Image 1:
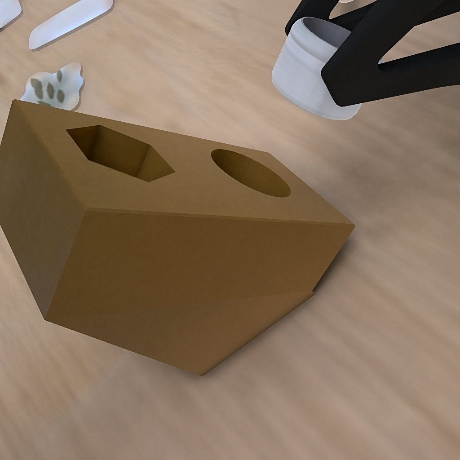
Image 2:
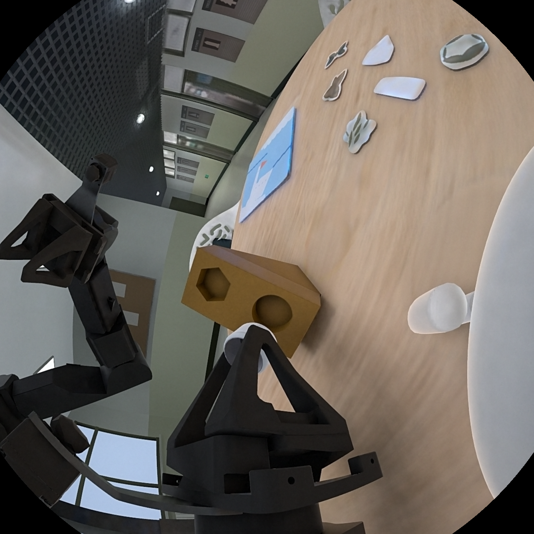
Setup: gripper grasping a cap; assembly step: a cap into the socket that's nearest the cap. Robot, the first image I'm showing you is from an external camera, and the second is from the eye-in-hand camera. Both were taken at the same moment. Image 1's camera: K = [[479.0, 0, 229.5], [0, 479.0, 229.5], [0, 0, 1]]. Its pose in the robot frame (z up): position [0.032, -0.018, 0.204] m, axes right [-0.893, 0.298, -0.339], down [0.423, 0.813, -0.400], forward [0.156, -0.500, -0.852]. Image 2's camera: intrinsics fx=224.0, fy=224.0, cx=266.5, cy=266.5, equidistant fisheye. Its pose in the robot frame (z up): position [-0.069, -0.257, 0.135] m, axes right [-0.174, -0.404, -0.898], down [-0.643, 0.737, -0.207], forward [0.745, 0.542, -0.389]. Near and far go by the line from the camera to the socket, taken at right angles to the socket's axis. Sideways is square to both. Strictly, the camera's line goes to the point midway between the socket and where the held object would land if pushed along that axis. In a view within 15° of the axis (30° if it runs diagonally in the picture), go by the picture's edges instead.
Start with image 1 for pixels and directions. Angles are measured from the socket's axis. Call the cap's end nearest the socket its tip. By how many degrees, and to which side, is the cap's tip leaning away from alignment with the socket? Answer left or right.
2 degrees, right
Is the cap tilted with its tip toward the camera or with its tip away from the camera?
It's tilted 13° with its tip away from the camera.
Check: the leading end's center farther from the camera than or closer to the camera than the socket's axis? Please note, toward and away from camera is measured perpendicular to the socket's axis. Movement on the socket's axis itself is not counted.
Closer
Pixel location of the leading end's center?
(311, 97)
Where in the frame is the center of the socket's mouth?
(251, 172)
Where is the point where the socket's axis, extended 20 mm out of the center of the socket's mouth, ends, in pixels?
(275, 126)
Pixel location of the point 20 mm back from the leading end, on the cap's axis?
(339, 42)
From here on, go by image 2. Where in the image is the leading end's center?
(257, 341)
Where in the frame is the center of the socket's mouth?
(271, 314)
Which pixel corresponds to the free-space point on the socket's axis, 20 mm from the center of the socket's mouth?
(266, 323)
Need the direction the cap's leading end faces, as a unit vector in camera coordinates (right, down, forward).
[0.42, -0.18, 0.89]
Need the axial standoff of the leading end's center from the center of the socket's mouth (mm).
36.0 mm
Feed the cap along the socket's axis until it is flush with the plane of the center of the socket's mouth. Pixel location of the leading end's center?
(268, 322)
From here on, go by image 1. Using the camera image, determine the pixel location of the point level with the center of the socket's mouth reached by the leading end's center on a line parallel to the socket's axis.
(264, 183)
